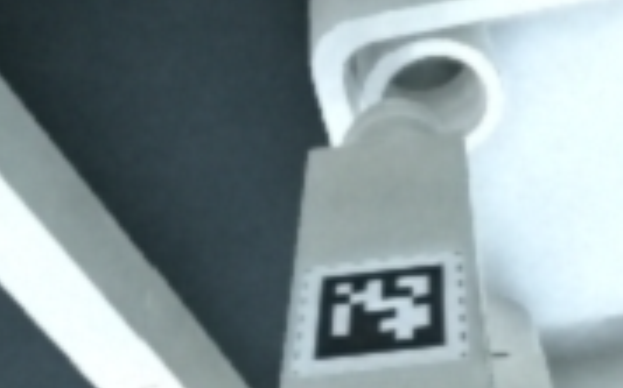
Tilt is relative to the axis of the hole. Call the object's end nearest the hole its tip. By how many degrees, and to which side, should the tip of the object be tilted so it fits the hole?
3° to the left

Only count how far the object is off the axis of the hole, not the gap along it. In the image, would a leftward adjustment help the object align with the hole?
No

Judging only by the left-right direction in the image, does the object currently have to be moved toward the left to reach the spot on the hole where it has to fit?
No

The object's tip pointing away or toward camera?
away

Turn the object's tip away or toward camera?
toward
